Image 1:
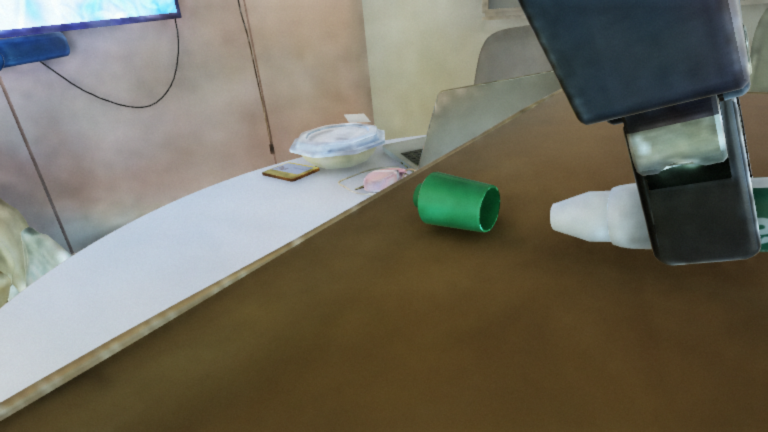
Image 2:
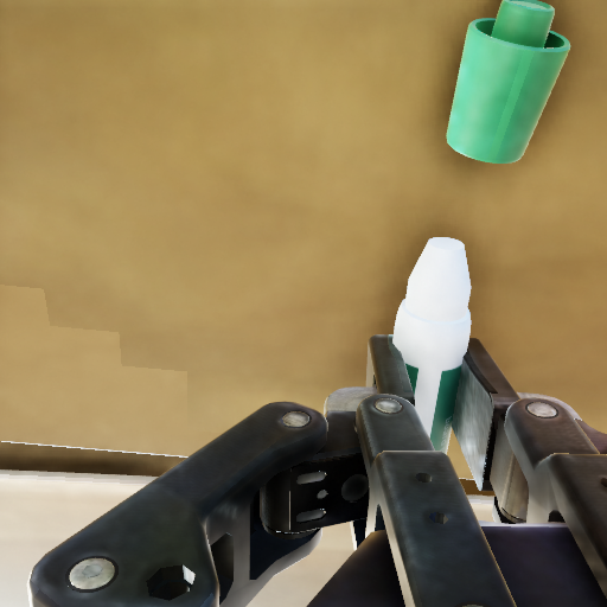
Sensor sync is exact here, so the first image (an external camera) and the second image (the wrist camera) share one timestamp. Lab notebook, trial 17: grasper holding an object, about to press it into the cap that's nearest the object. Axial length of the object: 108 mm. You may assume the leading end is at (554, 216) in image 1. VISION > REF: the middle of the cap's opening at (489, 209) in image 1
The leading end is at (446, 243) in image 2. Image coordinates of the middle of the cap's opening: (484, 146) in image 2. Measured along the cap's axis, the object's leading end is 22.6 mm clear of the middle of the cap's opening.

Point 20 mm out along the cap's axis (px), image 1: (548, 220)
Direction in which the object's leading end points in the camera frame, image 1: [-0.79, 0.01, 0.61]
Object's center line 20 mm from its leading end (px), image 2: (433, 321)
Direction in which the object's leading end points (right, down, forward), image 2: [0.06, -0.89, -0.45]
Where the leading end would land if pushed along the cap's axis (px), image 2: (474, 150)
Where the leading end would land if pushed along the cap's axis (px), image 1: (486, 203)

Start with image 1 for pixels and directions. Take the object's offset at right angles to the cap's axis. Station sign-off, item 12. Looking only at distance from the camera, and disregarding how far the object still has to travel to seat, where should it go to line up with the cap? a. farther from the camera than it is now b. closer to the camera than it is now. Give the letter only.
a

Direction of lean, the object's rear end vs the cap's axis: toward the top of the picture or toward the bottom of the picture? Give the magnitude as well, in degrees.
12° up

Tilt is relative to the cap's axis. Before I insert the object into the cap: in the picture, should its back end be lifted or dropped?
Dropped

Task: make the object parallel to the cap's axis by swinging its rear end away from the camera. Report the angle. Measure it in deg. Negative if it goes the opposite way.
1
